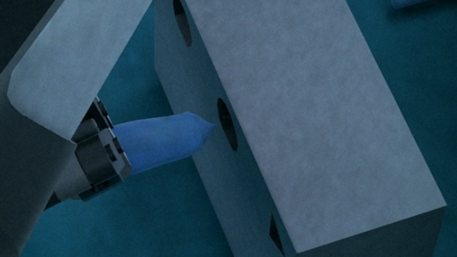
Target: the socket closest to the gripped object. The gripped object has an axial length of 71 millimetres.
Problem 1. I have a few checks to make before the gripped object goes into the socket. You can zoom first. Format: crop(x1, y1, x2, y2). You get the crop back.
crop(90, 40, 250, 200)
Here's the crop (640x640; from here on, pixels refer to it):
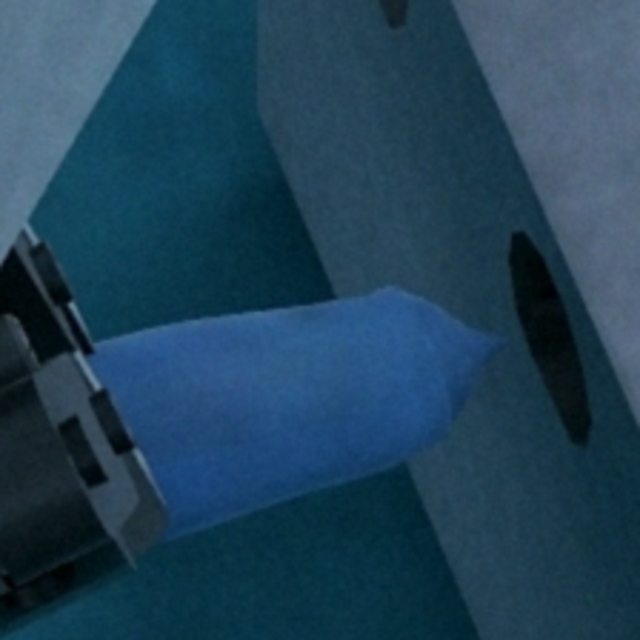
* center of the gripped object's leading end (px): (513, 339)
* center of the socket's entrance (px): (549, 340)
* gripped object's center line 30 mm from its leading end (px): (165, 432)
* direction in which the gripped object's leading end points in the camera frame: [0.93, -0.25, 0.25]
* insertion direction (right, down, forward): [0.94, -0.28, 0.21]
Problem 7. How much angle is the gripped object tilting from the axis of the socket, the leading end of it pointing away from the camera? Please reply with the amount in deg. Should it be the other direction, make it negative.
2
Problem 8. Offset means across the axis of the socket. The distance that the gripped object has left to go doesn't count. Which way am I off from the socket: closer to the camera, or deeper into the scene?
Closer to the camera.
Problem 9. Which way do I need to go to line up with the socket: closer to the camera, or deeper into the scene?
Deeper into the scene.
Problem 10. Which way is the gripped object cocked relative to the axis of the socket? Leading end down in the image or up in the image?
down
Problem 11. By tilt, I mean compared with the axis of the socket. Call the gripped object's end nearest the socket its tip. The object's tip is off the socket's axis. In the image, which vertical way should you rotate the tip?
Up
